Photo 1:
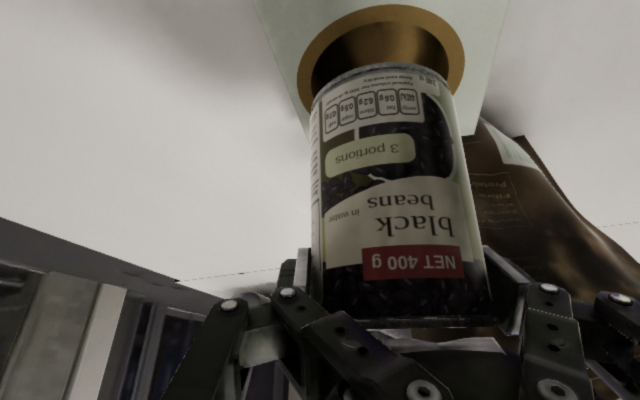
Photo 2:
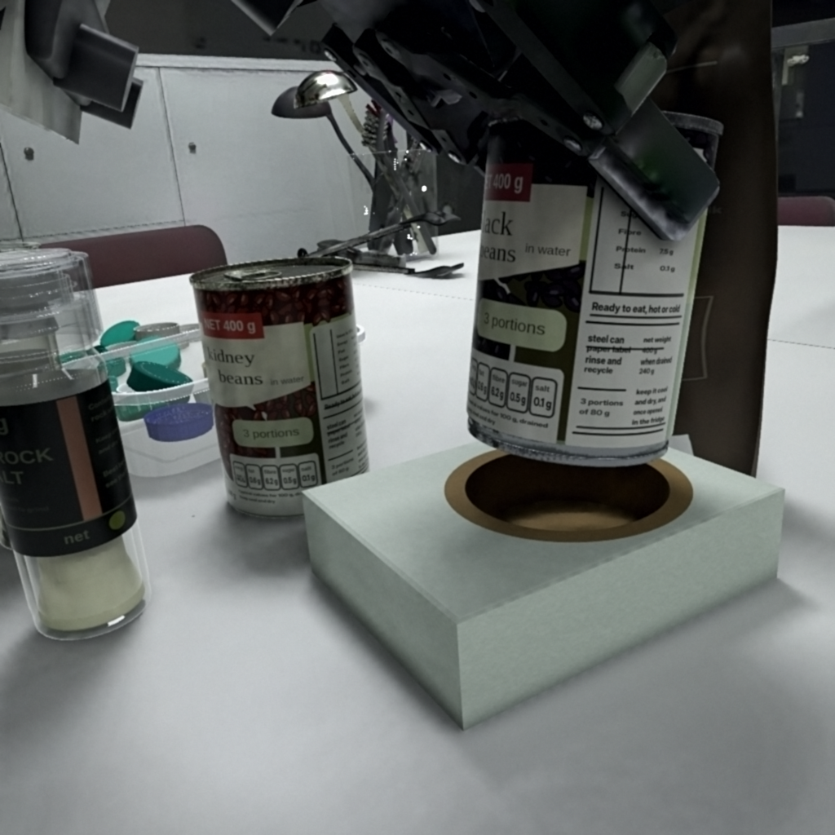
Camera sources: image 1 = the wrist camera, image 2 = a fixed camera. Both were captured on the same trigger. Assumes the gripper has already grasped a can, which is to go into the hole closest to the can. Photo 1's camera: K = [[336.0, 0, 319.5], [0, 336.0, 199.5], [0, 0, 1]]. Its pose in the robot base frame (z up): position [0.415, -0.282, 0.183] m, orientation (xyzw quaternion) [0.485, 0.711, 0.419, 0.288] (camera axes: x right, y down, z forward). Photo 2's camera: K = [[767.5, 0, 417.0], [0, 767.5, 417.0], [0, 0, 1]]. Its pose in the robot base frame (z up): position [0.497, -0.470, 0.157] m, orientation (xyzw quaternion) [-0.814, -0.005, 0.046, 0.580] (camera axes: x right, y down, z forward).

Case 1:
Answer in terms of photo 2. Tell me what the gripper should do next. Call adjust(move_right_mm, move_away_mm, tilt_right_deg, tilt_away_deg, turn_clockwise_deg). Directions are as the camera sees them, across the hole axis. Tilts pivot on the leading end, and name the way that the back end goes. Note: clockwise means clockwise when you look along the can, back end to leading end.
adjust(-0.2, 1.2, -7, -5, 0)
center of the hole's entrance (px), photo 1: (378, 84)
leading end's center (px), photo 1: (378, 111)
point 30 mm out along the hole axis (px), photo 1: (382, 126)
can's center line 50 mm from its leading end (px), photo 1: (387, 199)
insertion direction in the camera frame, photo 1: [0.00, -0.88, 0.48]
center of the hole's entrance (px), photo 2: (564, 484)
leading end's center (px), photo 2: (565, 434)
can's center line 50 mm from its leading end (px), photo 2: (581, 297)
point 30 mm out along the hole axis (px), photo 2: (564, 408)
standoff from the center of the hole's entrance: 2.01 cm
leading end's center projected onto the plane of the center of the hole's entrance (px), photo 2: (565, 485)
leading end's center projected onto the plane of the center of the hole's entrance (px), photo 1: (375, 84)
